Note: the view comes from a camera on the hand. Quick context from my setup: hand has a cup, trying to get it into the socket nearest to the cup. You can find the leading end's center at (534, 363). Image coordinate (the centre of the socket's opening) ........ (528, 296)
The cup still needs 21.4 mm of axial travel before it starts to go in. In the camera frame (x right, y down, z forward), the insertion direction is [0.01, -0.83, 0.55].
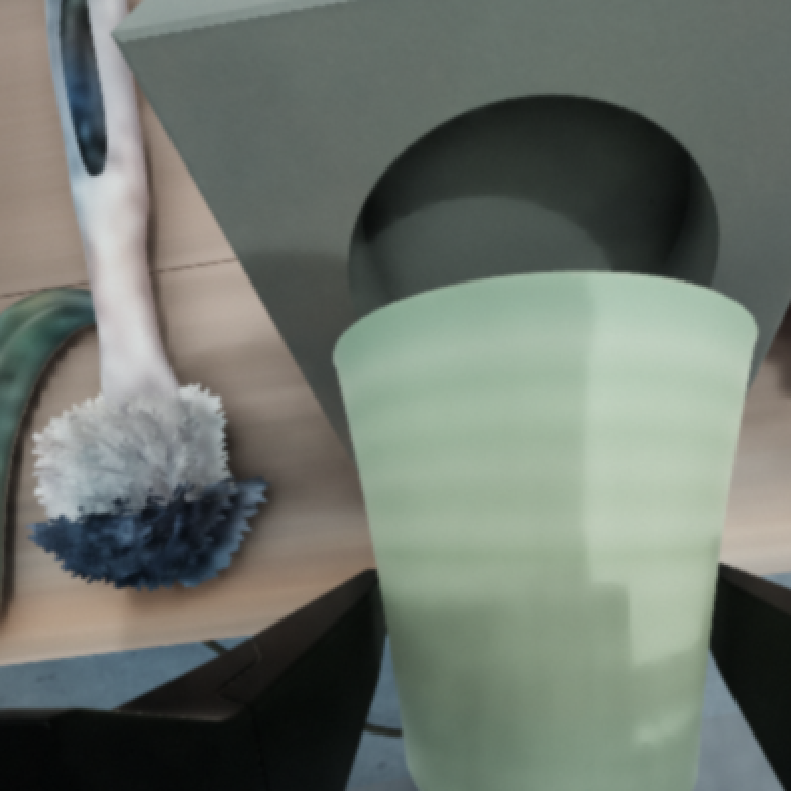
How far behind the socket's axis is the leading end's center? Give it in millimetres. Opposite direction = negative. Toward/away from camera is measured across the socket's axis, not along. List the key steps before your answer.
Leading end at (534, 363), socket at (528, 296)
Gap along the axis ≈ 21.4 mm
Pushed straight in, it lands at (527, 295)
Its miss has a component of 1.9 px toward the viewer
Scale that way ≈ 3.59 px/mm
Offset = 1.9 / 3.59 = 0.5 mm
Answer: -0.5
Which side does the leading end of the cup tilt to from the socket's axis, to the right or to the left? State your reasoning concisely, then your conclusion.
Leading end at (534, 363)
50 mm back along its center line: (541, 614)
If it were straight, that would be at (556, 602)
The difference has a component of 17.1 px to the left
At about 5.85 px/mm, that's 17.1 / 5.85 = 2.9 mm
Its tail end leans asin(2.9 / 50) = 3° that way, so its leading end points to the right
Answer: Right
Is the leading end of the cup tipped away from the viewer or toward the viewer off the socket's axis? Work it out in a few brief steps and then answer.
If it were straight, the cup would be seen about 46° from end-on
It's seen about 73° from end-on
Its tail end leans 73 - 46 = 27° away from the viewer, so its leading end points toward the viewer
Answer: Toward
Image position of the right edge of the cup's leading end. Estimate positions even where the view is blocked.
(742, 350)
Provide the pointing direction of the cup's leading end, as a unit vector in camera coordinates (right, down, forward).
[-0.01, -0.99, 0.12]
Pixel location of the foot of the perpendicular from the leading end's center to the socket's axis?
(534, 365)
